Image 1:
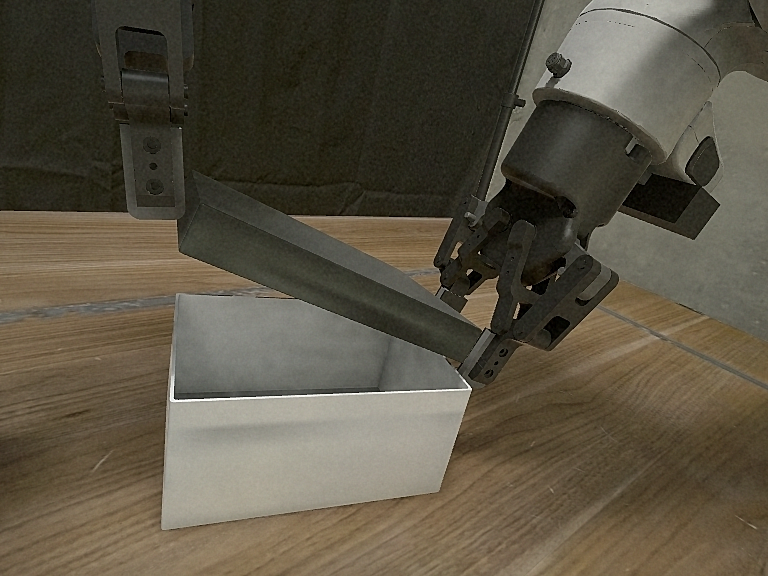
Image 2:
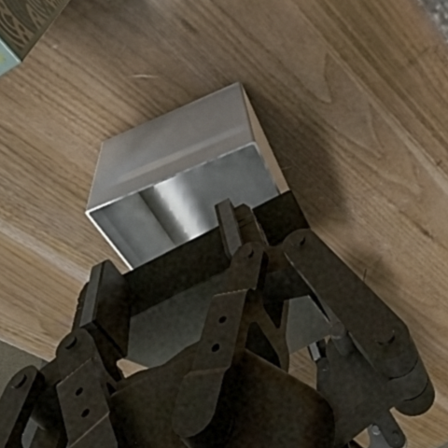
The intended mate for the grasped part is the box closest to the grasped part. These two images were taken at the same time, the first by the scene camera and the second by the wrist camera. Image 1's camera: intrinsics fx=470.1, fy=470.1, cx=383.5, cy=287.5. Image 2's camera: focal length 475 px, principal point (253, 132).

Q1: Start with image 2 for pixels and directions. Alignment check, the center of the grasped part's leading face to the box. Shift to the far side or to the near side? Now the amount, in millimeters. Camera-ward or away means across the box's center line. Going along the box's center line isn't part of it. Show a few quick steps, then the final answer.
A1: Image 2: leading end at (238, 294), box at (223, 262)
Image 1: leading end at (315, 280), box at (317, 338)
Let g be the gap along the axis, d the offset away from image 2's camera, and s the offset to the right in image 2
s ≈ 6.7 mm
In image 2 it looks 19.5 mm out along the axis: 0.72 g + 0.7 d - 0.01 s = 19.5
In image 1 it looks -7.4 mm across the axis (right is positive): 1.0 d - 0.01 s = -7.4
Solving: g = 34.3 mm, d = -7.3 mm
Final answer: far side, 7.3 mm
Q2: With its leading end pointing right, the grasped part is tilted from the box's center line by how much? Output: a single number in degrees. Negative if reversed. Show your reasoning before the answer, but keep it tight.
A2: Leading end at (238, 294)
10 mm back along its center line: (244, 310)
If it were straight, that would be at (240, 308)
The difference has a component of 3.4 px right
At about 1.73 px/mm, that's 3.4 / 1.73 = 2.0 mm
Its rear end leans asin(2.0 / 10) = 12° that way, so its leading end points left
Final answer: -12
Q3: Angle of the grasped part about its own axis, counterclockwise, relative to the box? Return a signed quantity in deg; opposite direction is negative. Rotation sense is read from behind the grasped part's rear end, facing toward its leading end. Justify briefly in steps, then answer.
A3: Across its leading end, its midline runs from (154, 337) to (323, 251)
Matched to the box, that would run from (153, 337) to (323, 252)
So it's rolled about 1° counterclockwise
Final answer: 1
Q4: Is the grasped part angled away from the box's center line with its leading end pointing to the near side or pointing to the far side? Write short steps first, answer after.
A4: If it were straight, the grasped part would be seen about 50° from end-on
It's seen about 67° from end-on
Its rear end leans 67 - 50 = 17° to the far side, so its leading end points to the near side
Final answer: near side
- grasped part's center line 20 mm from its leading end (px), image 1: (331, 250)
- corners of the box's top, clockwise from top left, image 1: (175, 292), (401, 302), (473, 390), (169, 402)
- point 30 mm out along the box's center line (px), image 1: (326, 293)
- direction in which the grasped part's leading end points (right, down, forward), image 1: [-0.47, 0.87, 0.13]
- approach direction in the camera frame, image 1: [-0.22, 0.90, 0.37]
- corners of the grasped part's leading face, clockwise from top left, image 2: (75, 297), (291, 187), (343, 292), (204, 362)
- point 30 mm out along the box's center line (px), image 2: (228, 298)
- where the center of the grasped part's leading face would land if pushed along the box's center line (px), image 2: (232, 253)
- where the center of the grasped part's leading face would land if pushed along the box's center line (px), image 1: (306, 331)
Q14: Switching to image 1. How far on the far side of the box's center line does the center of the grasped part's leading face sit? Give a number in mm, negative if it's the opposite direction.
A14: 6.7
